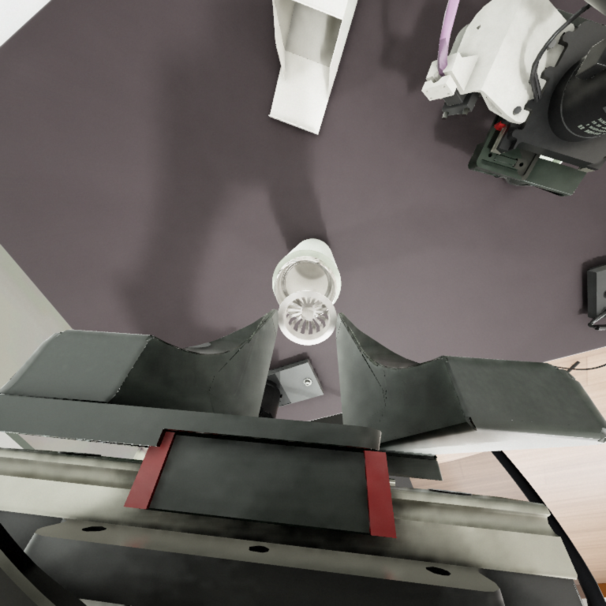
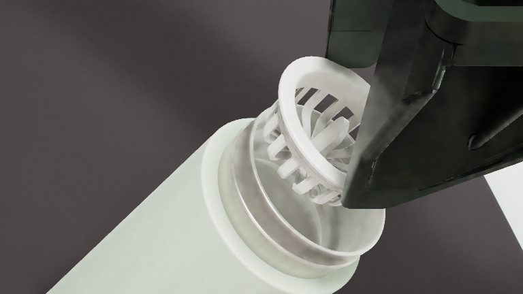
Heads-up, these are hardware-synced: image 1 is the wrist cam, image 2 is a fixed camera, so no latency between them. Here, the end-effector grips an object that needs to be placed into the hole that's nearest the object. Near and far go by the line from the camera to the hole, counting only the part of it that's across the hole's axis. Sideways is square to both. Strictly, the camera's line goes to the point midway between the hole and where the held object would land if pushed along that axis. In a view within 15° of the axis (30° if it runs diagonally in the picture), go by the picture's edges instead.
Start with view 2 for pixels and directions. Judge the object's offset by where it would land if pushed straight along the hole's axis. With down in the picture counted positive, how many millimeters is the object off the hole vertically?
-6.7 mm
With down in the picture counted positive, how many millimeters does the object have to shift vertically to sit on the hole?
6.7 mm
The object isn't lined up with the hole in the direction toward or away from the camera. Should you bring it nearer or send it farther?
Farther
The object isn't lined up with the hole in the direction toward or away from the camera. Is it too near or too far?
Too near
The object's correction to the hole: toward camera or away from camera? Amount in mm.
Away from camera, 11.8 mm.
